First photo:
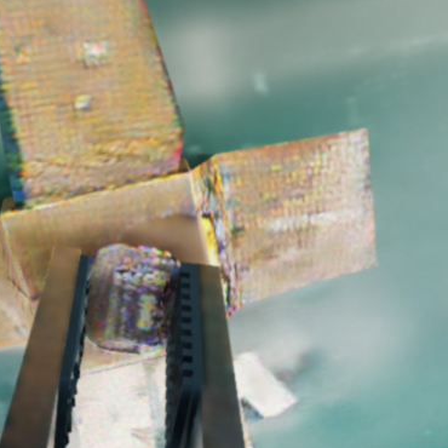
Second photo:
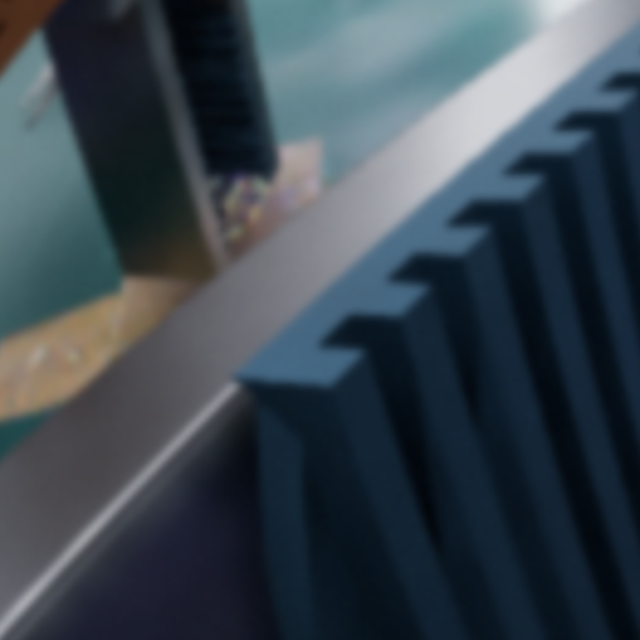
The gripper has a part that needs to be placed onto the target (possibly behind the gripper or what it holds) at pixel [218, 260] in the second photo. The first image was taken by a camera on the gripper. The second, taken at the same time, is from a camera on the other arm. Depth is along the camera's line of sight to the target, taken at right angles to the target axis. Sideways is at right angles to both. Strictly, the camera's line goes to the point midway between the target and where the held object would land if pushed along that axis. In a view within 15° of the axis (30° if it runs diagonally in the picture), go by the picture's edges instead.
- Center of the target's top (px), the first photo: (120, 283)
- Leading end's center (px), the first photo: (132, 300)
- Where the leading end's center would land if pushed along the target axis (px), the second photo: (219, 253)
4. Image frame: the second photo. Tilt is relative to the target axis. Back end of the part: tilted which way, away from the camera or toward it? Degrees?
Toward the camera, 5.5°
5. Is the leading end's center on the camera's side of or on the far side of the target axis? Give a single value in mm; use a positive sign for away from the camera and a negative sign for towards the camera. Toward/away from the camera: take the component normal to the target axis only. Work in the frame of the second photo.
2
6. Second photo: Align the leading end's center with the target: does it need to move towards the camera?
Yes
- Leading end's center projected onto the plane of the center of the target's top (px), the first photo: (129, 281)
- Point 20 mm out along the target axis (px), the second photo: (183, 177)
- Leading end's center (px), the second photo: (202, 213)
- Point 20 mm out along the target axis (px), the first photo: (123, 323)
